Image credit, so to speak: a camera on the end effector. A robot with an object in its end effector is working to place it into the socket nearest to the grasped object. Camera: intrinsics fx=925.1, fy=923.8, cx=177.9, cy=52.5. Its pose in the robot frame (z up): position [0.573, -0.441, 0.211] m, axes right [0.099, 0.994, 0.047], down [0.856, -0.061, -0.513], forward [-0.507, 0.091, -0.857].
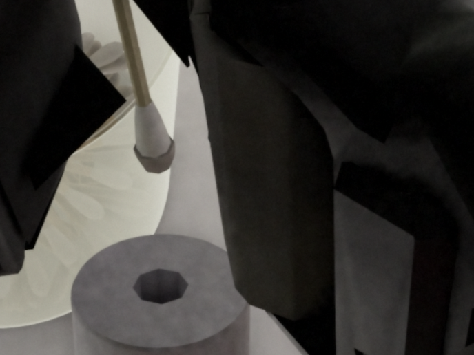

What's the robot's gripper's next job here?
Tilt the object's rear end 8 degrees right and 15 degrees to the far side, pivoting on its leading end. Move the object 4.2 mm to the far side. Then push it straight in.

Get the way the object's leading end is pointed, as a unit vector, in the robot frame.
[0.34, 0.15, -0.93]

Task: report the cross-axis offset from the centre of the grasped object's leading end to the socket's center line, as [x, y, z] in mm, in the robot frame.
[-3.4, 0.0, -2.4]

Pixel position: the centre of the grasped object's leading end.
(159, 168)

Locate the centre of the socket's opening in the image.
(160, 285)

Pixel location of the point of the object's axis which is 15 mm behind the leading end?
(141, 90)

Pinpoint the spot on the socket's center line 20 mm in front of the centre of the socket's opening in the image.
(157, 176)

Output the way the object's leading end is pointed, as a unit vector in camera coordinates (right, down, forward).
[0.14, 0.76, 0.64]

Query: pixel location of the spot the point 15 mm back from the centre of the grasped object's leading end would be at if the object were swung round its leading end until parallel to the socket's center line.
(156, 72)

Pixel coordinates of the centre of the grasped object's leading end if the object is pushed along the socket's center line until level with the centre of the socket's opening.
(163, 303)
